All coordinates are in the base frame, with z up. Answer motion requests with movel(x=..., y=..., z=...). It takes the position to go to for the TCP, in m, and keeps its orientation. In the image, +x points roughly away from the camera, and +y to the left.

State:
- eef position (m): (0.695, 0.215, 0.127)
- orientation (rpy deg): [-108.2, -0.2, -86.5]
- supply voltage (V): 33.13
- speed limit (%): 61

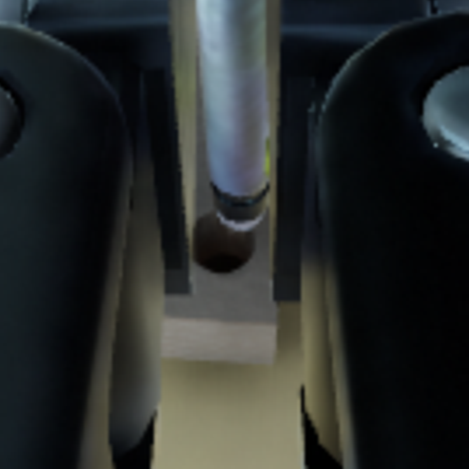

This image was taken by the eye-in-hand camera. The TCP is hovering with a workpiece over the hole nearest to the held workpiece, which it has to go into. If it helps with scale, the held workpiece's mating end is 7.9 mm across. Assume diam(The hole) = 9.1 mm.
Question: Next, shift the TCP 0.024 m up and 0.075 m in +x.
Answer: movel(x=0.770, y=0.215, z=0.151)
